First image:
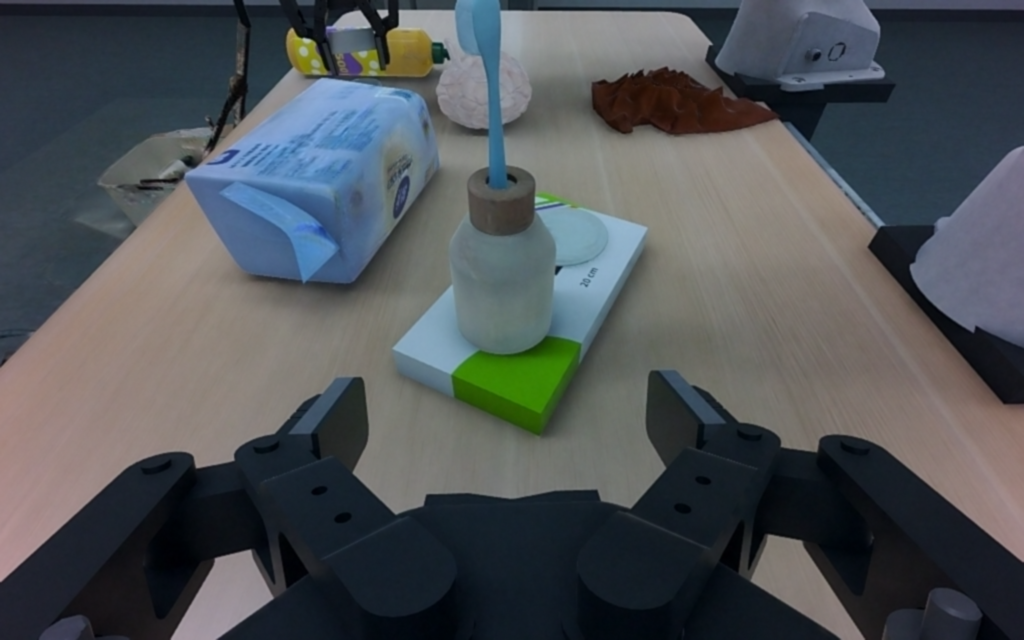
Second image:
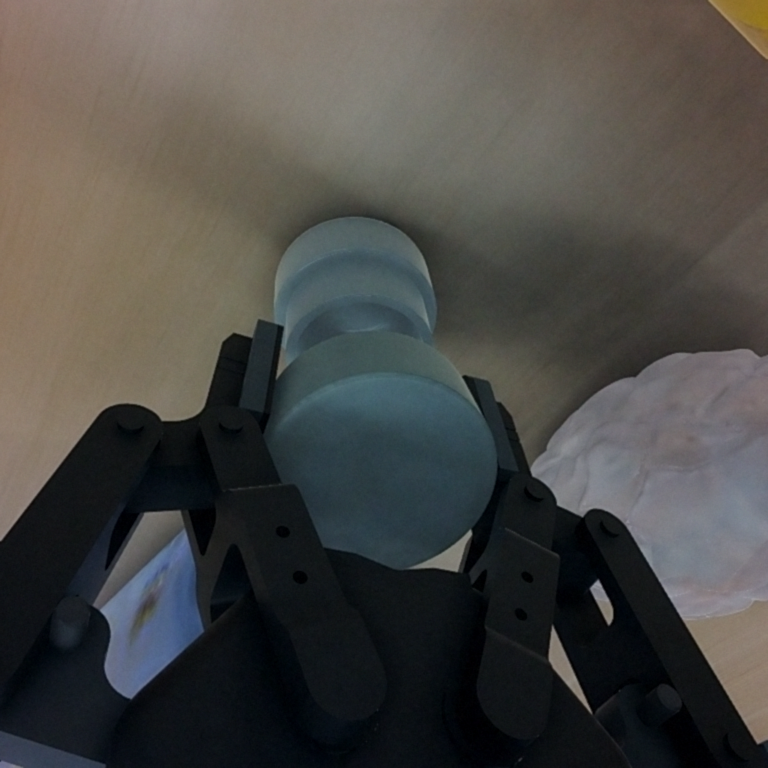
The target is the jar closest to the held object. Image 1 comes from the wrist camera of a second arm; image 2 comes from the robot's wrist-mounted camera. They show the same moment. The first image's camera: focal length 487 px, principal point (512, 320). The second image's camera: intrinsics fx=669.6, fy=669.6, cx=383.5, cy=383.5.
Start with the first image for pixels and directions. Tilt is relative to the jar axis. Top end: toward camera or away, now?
away
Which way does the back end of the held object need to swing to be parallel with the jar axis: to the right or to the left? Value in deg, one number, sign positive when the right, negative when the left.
1
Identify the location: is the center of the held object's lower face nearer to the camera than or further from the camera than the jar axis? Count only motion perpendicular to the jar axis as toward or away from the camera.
Further
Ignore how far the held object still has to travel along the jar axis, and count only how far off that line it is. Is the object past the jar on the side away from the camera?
Yes
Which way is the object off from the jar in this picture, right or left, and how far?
Left, 1.6 mm
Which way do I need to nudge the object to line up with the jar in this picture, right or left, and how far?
Right, 1.6 mm
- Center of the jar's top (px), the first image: (363, 84)
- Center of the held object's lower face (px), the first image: (355, 51)
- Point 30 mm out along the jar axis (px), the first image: (357, 58)
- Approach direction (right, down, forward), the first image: [0.00, 0.70, 0.71]
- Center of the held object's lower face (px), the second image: (368, 429)
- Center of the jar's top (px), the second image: (360, 356)
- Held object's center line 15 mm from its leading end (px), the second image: (375, 462)
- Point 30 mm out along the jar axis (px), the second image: (368, 428)
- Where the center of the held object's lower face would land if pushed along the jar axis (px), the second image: (358, 342)
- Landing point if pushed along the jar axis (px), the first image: (361, 82)
